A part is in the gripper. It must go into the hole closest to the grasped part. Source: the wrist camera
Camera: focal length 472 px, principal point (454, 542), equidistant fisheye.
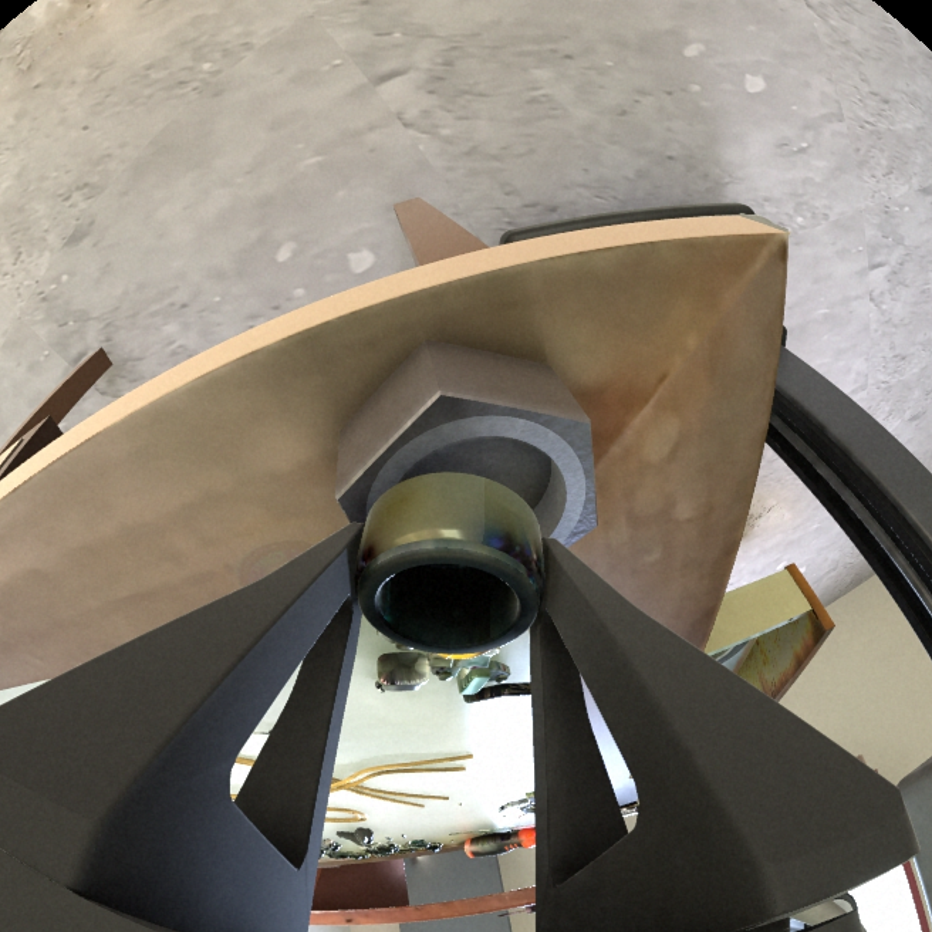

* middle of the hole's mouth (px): (479, 513)
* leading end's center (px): (452, 538)
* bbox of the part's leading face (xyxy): [366, 469, 540, 591]
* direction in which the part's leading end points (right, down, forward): [0.05, -0.73, 0.68]
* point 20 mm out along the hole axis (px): (499, 588)
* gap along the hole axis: 4.3 mm
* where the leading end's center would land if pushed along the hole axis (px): (449, 523)
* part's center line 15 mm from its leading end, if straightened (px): (464, 596)
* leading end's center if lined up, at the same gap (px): (483, 527)
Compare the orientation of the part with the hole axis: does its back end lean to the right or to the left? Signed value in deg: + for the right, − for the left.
-11
